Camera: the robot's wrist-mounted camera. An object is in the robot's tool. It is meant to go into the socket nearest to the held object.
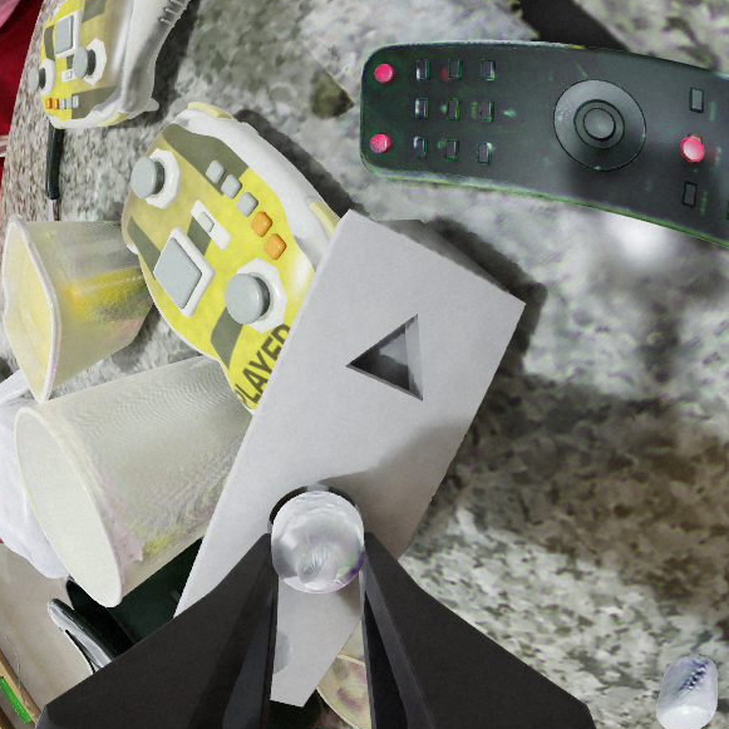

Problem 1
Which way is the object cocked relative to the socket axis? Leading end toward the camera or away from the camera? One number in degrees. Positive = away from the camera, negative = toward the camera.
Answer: +1
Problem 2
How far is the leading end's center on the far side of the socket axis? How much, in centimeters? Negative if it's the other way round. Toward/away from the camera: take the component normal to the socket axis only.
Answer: -0.3
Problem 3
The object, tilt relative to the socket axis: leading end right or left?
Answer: right
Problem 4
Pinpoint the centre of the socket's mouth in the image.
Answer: (315, 528)
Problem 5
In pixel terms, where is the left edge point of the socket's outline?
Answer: (268, 536)
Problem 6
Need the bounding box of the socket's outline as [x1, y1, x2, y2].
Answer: [267, 484, 362, 568]
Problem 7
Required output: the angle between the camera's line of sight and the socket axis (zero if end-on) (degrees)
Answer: 29°
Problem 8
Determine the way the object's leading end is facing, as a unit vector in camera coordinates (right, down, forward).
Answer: [0.03, -0.26, 0.96]
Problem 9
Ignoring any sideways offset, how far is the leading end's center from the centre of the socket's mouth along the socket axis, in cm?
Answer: 0.6 cm
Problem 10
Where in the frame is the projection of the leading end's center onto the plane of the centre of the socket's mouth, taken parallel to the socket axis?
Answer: (316, 519)
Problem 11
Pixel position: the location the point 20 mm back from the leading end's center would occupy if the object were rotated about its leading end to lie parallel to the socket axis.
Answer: (326, 574)
